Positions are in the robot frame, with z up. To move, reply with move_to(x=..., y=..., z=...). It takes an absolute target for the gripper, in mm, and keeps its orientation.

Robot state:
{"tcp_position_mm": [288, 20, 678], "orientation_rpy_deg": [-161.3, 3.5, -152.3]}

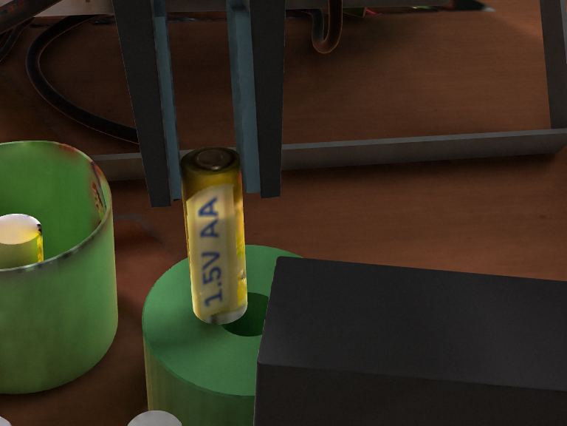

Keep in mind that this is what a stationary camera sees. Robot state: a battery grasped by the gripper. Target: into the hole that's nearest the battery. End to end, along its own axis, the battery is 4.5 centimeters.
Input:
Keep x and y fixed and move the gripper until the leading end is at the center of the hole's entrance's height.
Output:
move_to(x=288, y=20, z=674)

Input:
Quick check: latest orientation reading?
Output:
[-161.3, 3.5, -152.3]

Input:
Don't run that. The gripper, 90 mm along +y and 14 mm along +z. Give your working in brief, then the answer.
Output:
Now at [288, 20, 678]
Move by [0, 90, 14]
x: 288 + 0 = 288
y: 20 + 90 = 110
z: 678 + 14 = 692
Answer: move_to(x=288, y=110, z=692)
